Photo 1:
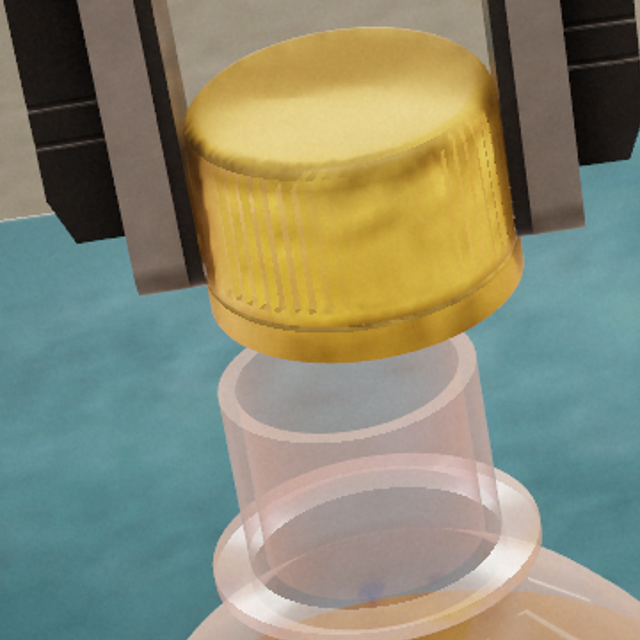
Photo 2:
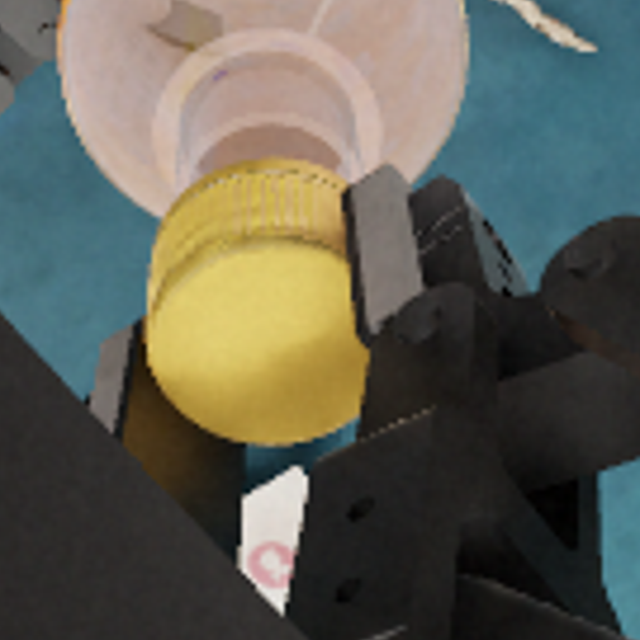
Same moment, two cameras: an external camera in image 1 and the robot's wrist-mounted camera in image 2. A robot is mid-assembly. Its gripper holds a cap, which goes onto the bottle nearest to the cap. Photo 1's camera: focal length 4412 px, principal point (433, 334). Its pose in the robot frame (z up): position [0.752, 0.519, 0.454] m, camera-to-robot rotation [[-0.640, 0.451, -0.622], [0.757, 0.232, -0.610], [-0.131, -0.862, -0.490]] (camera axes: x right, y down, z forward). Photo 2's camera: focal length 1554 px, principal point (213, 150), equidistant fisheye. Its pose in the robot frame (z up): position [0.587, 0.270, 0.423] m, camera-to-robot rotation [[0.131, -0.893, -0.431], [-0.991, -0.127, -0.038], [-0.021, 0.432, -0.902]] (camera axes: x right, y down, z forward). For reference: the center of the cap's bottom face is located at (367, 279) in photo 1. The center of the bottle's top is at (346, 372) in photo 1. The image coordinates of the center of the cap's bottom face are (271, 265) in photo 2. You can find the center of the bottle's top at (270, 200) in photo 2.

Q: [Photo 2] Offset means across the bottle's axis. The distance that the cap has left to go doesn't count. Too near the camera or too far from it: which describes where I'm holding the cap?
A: Too far from it.

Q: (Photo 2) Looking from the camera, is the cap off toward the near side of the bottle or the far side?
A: Far side

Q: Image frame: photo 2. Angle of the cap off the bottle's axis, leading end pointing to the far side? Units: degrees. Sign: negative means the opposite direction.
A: 1
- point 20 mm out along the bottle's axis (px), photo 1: (316, 190)
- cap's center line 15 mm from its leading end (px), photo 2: (272, 324)
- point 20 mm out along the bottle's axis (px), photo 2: (272, 276)
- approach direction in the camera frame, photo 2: [0.02, -0.43, 0.90]
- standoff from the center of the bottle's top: 7 mm
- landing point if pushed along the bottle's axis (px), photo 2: (270, 237)
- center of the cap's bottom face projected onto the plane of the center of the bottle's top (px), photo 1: (377, 344)
